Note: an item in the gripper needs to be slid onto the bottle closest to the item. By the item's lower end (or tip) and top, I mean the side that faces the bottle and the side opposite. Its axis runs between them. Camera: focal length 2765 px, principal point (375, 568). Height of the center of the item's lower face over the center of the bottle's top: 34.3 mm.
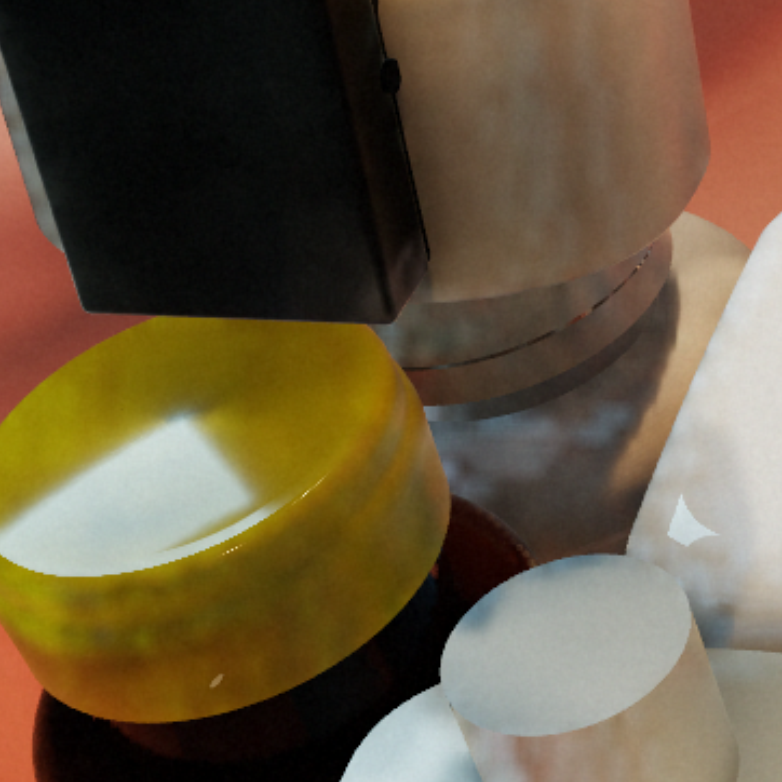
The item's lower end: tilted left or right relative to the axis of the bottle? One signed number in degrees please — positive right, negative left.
-7

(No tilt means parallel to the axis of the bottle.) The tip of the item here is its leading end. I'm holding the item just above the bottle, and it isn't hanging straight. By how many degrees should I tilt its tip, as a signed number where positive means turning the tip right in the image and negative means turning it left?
7°

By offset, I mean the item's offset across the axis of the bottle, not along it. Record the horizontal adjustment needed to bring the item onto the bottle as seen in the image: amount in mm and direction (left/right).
1.2 mm right

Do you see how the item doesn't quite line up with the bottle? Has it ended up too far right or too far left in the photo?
It's ended up too far left.

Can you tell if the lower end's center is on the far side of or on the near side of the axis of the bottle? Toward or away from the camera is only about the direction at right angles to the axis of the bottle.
far side

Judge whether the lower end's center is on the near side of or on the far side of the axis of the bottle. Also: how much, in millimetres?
far side, 9.9 mm
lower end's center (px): (363, 177)
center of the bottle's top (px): (564, 642)
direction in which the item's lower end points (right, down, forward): [0.20, 0.76, 0.62]
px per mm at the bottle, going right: 14.5
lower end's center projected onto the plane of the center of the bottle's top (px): (515, 566)
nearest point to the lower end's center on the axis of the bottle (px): (410, 244)
